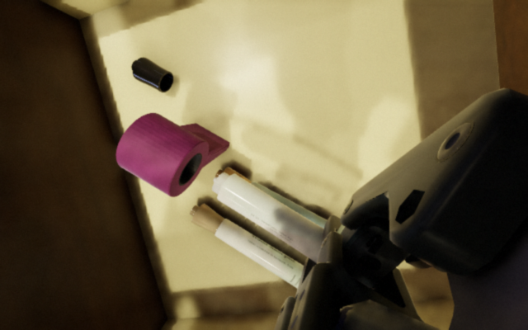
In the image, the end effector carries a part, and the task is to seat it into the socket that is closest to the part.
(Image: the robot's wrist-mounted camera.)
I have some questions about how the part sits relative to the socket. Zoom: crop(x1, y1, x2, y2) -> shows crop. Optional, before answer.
crop(130, 90, 320, 280)
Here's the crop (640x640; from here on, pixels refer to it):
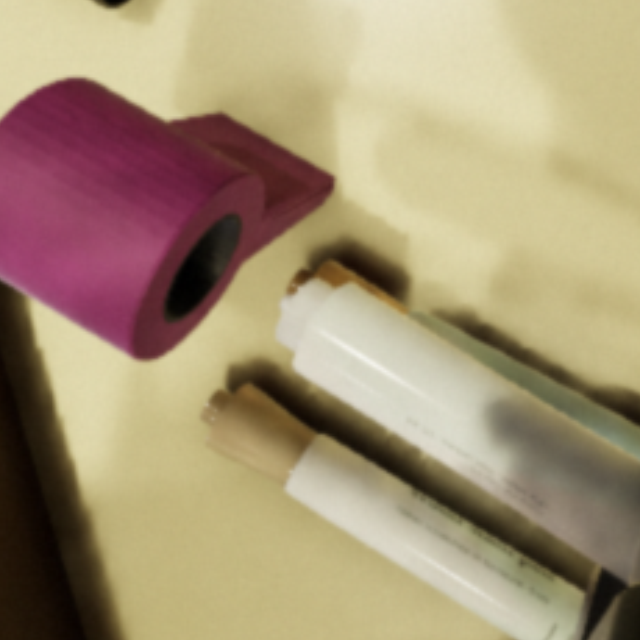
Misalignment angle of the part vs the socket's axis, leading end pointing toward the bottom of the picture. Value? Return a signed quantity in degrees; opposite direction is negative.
-2
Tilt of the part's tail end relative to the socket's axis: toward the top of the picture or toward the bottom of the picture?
Down
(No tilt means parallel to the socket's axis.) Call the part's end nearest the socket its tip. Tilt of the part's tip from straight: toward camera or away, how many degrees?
Away, 9°
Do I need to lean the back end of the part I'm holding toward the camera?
No.
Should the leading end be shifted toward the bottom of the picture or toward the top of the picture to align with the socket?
Down
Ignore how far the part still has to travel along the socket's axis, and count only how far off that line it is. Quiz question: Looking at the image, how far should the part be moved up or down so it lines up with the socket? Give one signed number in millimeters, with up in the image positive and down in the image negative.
-2.1 mm
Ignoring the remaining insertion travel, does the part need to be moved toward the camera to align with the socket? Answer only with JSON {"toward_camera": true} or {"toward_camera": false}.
{"toward_camera": true}
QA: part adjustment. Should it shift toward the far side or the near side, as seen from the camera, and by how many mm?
Near side, 6.8 mm
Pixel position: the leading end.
(282, 299)
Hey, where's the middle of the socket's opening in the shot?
(204, 268)
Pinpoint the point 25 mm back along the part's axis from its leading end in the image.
(397, 371)
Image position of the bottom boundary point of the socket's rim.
(172, 317)
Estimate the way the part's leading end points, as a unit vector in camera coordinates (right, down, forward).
[-0.85, -0.49, 0.22]
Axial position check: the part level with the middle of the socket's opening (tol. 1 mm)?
No
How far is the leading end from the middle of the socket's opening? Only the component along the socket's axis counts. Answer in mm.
12.8 mm
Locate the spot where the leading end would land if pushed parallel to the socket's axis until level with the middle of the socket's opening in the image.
(221, 264)
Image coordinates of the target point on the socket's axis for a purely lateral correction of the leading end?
(268, 305)
